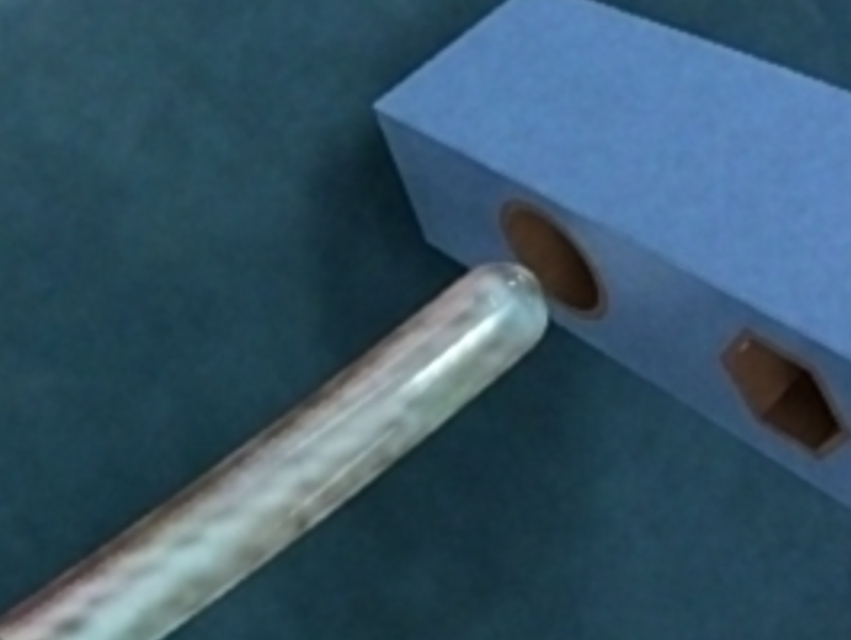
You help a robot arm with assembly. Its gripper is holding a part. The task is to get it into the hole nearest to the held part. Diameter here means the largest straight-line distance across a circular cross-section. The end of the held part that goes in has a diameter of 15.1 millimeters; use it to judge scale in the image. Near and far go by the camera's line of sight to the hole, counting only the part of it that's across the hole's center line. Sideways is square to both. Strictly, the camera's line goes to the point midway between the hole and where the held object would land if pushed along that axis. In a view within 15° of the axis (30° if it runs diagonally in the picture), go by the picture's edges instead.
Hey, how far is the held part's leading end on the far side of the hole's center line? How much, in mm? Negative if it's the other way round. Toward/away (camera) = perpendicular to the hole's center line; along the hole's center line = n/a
-3

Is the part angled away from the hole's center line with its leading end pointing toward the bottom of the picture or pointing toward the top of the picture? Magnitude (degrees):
1° down

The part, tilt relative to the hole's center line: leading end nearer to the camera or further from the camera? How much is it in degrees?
5° further

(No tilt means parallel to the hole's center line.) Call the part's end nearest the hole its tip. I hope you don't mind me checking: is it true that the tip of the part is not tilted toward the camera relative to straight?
Yes
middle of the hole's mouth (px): (552,261)
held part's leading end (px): (532,282)
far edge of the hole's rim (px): (534,277)
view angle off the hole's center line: 67°
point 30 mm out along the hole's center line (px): (415,379)
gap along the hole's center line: 6 mm
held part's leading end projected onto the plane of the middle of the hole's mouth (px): (560,258)
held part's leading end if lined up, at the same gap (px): (525,285)
